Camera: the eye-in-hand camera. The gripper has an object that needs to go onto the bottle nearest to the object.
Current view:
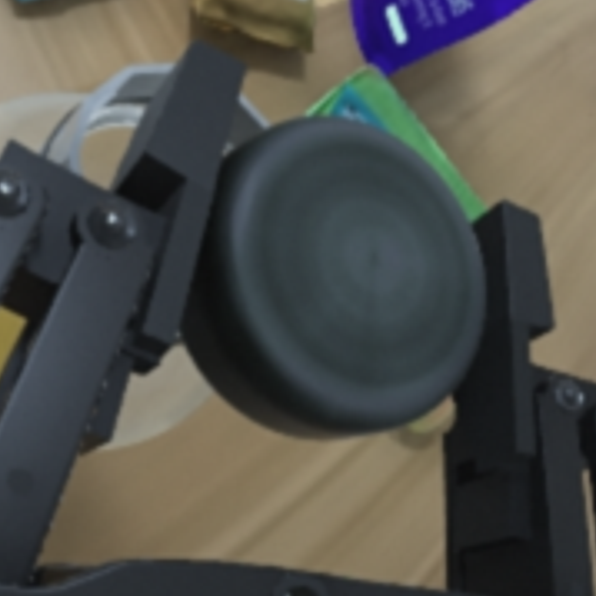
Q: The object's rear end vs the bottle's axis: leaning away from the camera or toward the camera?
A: toward
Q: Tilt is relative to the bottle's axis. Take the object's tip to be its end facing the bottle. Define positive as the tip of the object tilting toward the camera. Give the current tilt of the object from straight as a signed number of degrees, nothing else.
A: -2
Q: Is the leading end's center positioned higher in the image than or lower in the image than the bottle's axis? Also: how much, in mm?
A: lower, 21.6 mm
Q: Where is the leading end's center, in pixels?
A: (314, 285)
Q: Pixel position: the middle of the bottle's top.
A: (190, 173)
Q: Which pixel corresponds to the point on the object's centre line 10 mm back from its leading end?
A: (359, 266)
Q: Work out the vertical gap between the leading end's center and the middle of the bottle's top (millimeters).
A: 8.7 mm
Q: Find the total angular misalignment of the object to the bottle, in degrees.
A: 2 degrees
